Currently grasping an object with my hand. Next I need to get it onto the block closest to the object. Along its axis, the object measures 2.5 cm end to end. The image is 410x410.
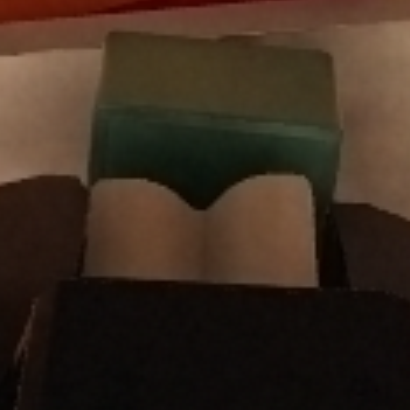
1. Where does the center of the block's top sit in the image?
(204, 231)
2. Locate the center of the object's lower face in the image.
(203, 254)
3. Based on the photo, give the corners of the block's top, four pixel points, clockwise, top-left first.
(94, 104), (343, 130), (309, 351), (72, 327)
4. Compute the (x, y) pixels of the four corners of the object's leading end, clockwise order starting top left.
(89, 171), (312, 169), (310, 330), (102, 332)
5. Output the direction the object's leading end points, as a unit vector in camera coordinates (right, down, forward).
[0.01, -0.60, 0.80]
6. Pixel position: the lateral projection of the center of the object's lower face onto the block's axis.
(204, 257)
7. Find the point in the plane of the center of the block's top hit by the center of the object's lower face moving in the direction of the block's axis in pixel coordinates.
(203, 228)
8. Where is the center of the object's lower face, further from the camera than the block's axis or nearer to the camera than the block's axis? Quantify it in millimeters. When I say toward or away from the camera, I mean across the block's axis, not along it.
0 mm
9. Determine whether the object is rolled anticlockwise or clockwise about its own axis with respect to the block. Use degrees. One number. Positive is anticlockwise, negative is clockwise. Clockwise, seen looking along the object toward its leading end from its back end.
+8
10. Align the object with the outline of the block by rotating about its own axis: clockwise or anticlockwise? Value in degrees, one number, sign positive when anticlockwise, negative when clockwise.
-8
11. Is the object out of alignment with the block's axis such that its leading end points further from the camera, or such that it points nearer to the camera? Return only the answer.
Nearer
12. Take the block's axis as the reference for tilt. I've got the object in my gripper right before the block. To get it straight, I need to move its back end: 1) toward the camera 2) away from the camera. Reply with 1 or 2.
1
